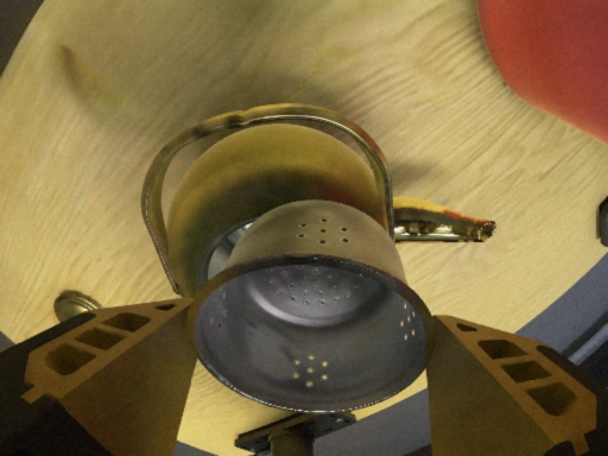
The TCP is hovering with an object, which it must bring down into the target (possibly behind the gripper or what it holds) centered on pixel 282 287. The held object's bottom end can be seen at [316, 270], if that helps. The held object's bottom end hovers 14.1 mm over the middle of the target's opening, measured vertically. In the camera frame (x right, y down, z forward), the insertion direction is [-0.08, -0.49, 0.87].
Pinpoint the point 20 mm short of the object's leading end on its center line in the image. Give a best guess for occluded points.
[314, 306]
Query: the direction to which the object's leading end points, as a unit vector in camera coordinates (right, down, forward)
[0.08, -0.49, 0.87]
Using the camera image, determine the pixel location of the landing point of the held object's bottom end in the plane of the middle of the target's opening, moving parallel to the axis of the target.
[312, 251]
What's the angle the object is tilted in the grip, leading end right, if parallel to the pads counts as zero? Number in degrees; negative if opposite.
-0.5
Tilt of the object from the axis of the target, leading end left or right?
right
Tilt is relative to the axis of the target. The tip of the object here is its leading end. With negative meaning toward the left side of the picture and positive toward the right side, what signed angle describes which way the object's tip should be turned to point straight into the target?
-9.0°
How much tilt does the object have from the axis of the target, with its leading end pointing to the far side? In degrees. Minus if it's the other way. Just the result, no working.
0.6
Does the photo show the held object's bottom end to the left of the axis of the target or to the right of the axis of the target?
right
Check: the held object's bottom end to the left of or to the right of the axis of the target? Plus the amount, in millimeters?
right, 15 mm
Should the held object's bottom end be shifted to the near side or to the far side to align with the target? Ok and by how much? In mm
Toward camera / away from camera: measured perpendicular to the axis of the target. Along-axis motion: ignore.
far side, 19 mm
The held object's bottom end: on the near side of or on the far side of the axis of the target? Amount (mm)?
near side, 19 mm
